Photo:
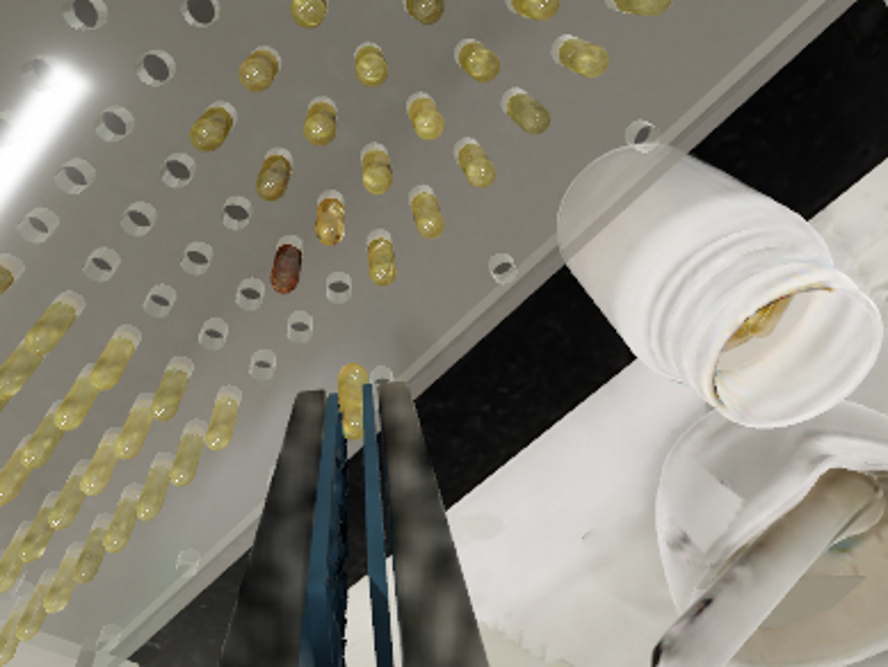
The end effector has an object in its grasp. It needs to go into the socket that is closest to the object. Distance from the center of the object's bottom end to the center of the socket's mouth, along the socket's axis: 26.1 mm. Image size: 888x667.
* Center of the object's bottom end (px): (352, 368)
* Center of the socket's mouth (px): (338, 292)
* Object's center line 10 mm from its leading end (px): (353, 400)
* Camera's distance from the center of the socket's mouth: 14.7 cm
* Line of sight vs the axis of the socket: 30.1°
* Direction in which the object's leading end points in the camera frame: [-0.13, -0.46, 0.88]
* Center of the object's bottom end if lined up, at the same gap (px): (337, 355)
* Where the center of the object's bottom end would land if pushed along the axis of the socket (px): (351, 304)
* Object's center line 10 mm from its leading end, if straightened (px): (353, 399)

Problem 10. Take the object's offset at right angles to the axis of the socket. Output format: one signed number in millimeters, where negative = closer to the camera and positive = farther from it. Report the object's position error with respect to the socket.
3.5

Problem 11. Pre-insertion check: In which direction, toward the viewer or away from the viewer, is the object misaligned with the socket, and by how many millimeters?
Away from the viewer, 3.5 mm

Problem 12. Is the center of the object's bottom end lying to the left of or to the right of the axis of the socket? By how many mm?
3.2 mm right

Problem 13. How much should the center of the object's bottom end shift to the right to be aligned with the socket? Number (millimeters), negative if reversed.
-3.2
